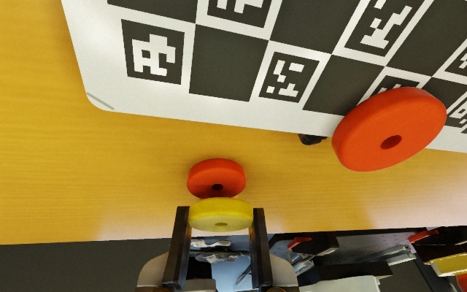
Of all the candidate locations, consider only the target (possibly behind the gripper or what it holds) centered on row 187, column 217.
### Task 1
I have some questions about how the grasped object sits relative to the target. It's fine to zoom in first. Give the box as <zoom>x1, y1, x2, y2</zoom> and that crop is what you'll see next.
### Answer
<zoom>150, 140, 270, 260</zoom>
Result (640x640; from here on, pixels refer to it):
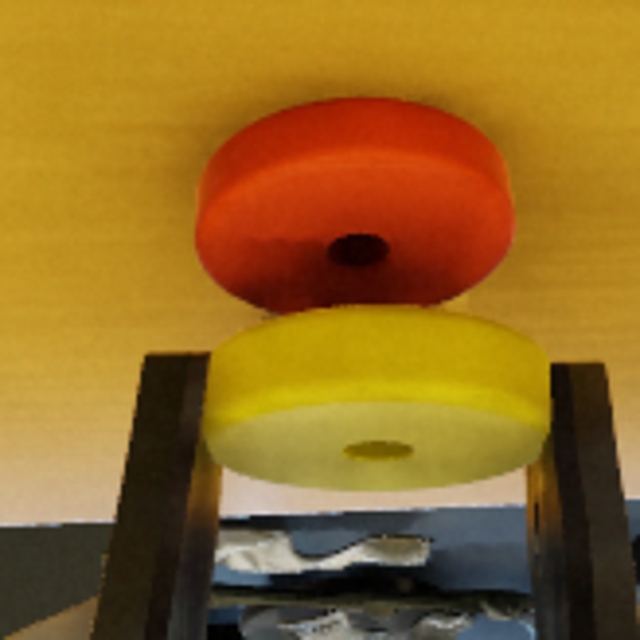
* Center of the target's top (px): (357, 251)
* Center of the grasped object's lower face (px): (379, 365)
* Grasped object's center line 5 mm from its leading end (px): (378, 411)
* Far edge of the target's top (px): (362, 325)
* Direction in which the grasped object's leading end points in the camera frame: [-0.02, -0.82, 0.58]
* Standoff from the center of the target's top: 14.3 mm
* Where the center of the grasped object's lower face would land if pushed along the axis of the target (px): (372, 251)
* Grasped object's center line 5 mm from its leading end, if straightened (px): (381, 409)

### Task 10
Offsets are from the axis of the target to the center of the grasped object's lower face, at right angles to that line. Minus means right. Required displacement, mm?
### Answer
1.8 mm

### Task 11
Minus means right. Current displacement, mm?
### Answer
-1.8 mm

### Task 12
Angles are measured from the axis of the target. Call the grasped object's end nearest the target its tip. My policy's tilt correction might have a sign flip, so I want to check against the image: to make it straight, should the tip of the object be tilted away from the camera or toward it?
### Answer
The tip should be tilted away from the camera.

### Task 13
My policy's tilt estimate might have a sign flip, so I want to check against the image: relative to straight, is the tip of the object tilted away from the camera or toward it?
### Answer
The tip is tilted toward the camera.

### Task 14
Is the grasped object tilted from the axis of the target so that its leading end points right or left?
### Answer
Right

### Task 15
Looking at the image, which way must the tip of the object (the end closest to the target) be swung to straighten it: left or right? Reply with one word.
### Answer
left
